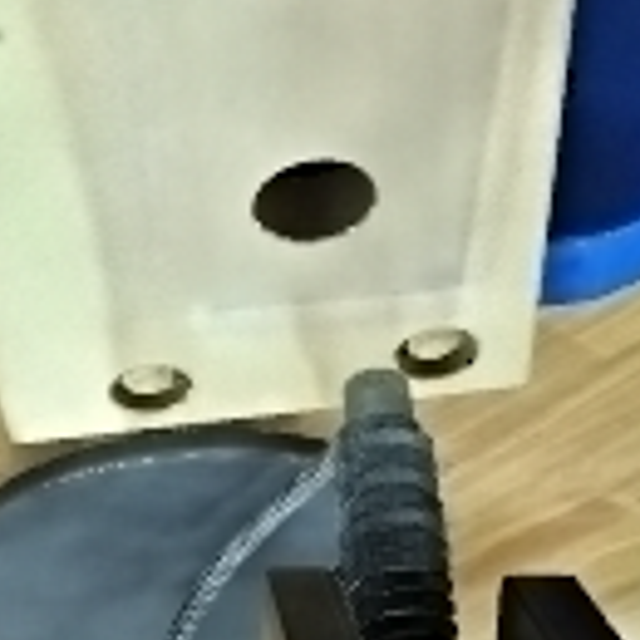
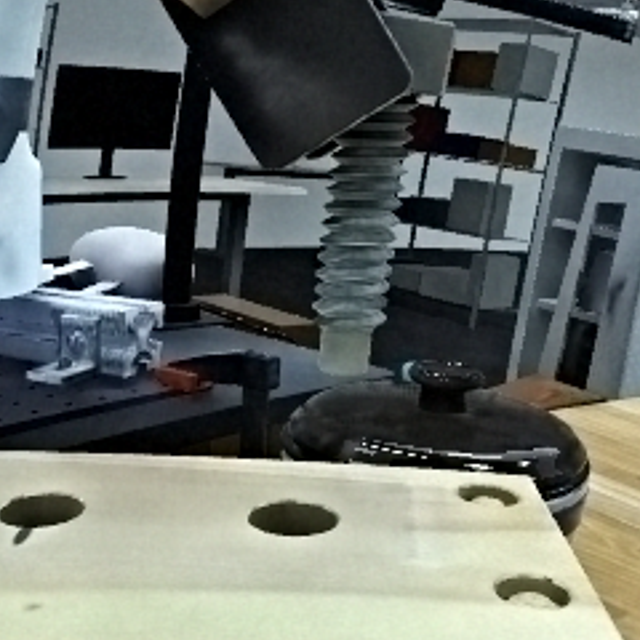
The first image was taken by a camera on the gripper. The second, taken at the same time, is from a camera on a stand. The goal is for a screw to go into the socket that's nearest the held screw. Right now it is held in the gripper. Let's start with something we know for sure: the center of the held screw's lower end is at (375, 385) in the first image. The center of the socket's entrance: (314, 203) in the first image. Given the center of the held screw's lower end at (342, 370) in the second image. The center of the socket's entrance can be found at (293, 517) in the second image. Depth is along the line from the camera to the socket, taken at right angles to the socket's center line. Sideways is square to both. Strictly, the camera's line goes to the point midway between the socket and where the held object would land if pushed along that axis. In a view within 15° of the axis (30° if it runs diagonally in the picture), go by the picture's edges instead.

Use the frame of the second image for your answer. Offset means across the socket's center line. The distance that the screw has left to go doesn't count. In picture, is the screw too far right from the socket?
Yes

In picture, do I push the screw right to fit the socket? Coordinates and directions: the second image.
No

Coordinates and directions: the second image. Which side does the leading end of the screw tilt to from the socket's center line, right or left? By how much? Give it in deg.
1° right

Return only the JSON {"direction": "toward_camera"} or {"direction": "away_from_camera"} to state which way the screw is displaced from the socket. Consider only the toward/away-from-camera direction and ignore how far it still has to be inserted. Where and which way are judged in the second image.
{"direction": "away_from_camera"}

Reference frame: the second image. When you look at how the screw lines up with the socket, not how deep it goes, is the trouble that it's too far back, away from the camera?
Yes

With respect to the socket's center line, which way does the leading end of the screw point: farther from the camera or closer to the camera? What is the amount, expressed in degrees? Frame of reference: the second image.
3° farther

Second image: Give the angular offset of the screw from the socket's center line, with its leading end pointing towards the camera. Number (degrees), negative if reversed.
-3
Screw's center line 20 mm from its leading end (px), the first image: (392, 541)
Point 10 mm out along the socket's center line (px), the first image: (325, 270)
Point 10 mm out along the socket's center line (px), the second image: (296, 454)
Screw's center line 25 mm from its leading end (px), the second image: (363, 202)
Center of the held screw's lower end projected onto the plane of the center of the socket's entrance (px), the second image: (330, 509)
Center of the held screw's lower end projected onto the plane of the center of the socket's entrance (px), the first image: (348, 231)

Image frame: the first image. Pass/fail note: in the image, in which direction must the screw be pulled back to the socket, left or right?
Left

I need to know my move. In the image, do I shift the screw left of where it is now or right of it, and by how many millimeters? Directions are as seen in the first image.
Left of it, 3.3 mm
